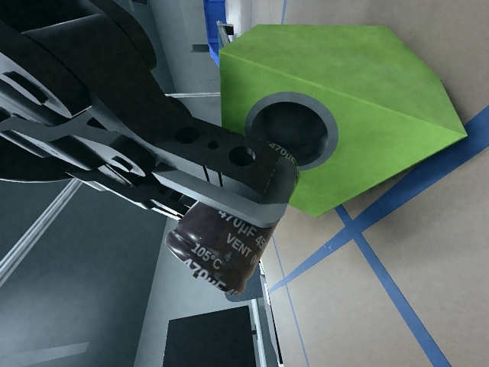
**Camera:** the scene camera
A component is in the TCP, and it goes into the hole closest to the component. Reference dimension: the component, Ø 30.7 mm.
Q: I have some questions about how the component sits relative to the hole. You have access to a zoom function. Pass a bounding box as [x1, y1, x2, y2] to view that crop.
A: [140, 87, 420, 367]
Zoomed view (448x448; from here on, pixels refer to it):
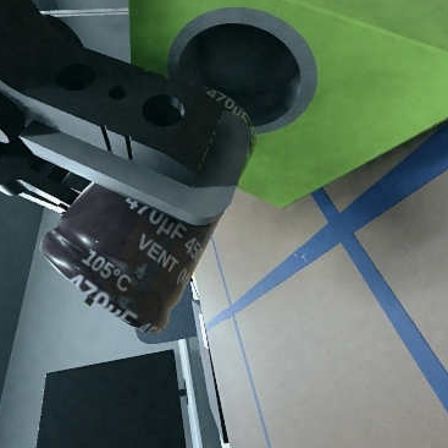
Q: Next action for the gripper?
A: Tilt the component's tail end 7° right, pivoting on its leading end. Move the component 7.8 mm closer to the camera. Then guide it straight in.
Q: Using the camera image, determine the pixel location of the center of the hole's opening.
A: (232, 84)
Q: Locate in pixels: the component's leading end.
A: (207, 126)
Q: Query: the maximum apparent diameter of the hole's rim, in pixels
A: 124
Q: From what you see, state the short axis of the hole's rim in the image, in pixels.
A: 102
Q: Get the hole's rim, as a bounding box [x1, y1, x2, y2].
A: [178, 23, 300, 127]
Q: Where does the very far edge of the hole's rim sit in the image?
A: (215, 121)
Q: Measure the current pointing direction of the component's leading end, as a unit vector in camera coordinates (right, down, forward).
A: [0.53, -0.72, 0.45]
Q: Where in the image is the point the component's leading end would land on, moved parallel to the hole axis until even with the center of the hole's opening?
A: (219, 100)
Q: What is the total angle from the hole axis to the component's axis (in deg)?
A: 7
